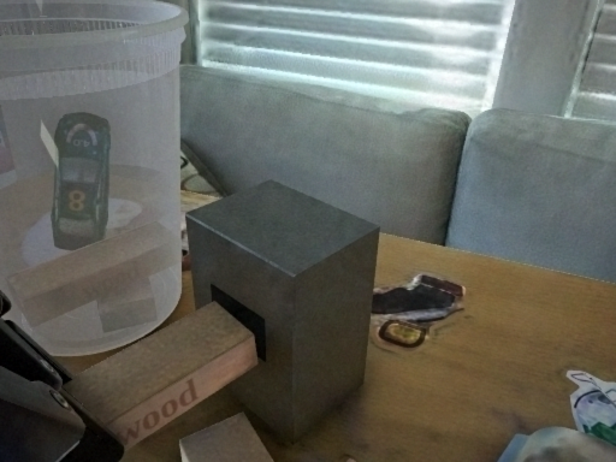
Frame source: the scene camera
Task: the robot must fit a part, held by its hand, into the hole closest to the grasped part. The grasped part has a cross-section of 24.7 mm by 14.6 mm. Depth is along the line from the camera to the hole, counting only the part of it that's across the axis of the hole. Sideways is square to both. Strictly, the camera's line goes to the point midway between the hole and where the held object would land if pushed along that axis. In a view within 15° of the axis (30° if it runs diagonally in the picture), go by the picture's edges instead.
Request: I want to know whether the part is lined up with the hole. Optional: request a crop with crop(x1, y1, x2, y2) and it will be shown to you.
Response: crop(30, 122, 370, 462)
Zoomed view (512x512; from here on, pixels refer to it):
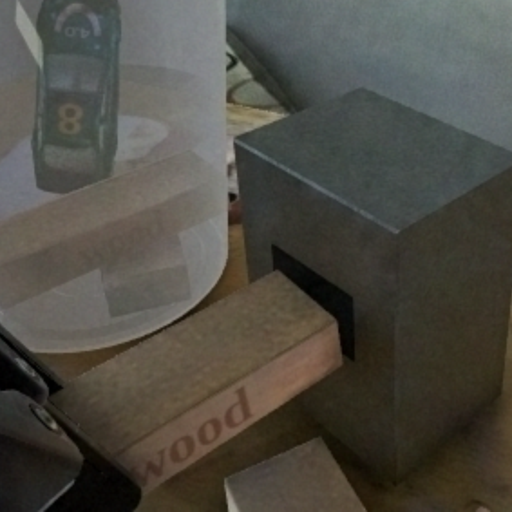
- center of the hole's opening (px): (312, 301)
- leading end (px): (310, 315)
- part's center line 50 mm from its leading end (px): (107, 435)
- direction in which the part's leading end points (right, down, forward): [0.75, -0.38, 0.54]
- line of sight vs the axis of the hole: 62°
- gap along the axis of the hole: 4.7 mm
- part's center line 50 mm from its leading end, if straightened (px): (113, 436)
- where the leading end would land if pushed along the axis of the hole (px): (325, 306)
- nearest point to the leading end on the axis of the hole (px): (297, 310)
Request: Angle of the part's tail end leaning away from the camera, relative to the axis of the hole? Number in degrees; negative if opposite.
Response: 7
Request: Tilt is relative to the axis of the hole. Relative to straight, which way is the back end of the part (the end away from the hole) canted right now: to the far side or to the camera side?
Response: Far side
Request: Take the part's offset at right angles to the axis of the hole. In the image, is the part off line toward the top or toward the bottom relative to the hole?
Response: Toward the bottom
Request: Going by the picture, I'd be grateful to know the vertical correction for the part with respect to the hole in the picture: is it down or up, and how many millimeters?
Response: Up, 2.7 mm
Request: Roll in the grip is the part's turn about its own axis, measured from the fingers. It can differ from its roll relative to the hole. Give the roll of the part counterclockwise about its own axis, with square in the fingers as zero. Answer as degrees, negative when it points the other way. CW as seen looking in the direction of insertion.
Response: 0
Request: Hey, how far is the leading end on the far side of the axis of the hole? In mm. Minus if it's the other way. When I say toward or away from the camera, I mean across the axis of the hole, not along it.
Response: -4.3
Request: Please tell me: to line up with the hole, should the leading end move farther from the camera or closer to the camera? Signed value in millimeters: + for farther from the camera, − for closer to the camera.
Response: 4.3
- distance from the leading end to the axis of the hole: 5.1 mm
